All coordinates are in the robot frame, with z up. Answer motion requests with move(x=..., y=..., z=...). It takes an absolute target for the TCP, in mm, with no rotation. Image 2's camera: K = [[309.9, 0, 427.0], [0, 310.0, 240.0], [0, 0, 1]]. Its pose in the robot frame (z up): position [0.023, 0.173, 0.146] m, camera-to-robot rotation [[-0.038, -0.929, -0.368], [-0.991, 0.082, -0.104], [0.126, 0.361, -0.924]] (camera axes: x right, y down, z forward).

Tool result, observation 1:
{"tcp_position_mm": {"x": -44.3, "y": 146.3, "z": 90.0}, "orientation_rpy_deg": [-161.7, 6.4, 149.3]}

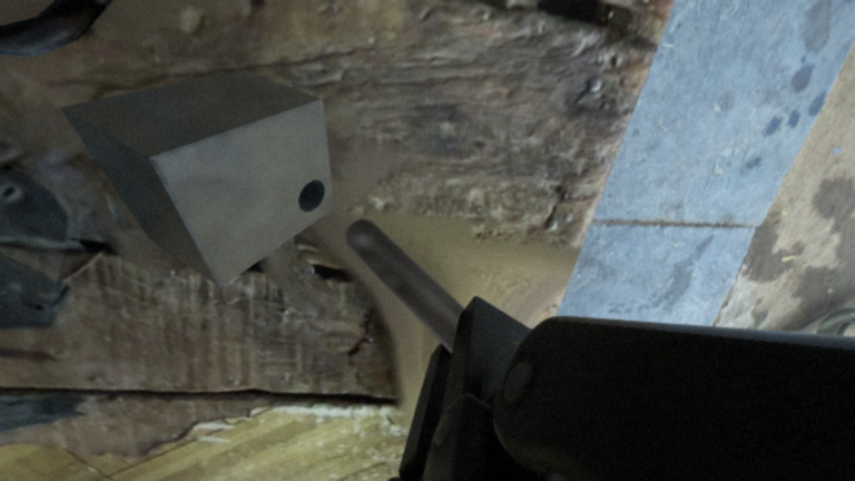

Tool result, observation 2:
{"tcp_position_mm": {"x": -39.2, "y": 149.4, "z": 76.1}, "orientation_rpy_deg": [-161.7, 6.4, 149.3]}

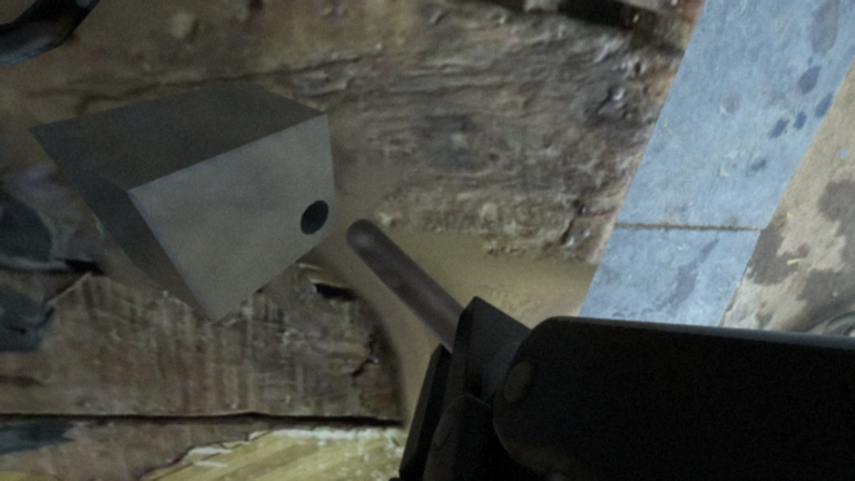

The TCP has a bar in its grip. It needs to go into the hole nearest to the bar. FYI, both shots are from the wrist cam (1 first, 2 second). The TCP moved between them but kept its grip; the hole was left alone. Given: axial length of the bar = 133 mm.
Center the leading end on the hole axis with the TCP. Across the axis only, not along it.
move(x=-41.2, y=151.3, z=77.7)
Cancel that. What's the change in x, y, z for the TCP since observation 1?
{"x": 5.1, "y": 3.1, "z": -13.9}
